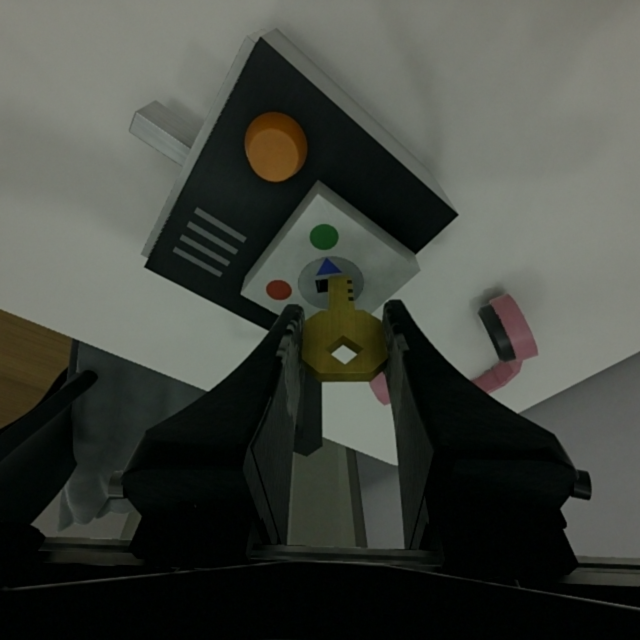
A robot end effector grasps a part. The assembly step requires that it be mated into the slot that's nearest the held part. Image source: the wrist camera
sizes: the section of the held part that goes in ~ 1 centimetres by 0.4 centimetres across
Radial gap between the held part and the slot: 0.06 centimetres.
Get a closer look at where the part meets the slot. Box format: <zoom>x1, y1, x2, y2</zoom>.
<zoom>290, 220, 400, 330</zoom>
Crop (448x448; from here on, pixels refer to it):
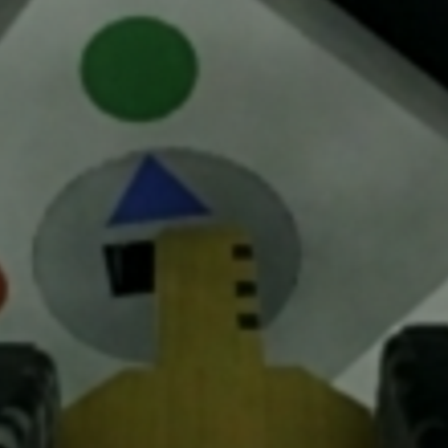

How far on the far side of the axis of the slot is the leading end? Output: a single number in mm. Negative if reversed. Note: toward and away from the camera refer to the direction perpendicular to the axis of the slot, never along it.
-7.9

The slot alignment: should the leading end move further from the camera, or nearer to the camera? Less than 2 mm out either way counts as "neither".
Further

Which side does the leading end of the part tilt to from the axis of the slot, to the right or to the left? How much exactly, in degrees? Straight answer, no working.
0°

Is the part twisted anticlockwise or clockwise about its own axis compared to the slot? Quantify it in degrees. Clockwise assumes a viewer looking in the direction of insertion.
7° clockwise

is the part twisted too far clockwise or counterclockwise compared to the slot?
clockwise
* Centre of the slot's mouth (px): (166, 264)
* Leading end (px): (201, 232)
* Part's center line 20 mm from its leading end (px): (209, 356)
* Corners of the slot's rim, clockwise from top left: (108, 249), (217, 235), (222, 279), (116, 292)
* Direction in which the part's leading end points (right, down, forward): [0.01, -0.68, 0.74]
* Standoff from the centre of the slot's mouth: 5.4 mm
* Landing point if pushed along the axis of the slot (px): (199, 203)
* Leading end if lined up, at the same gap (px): (167, 294)
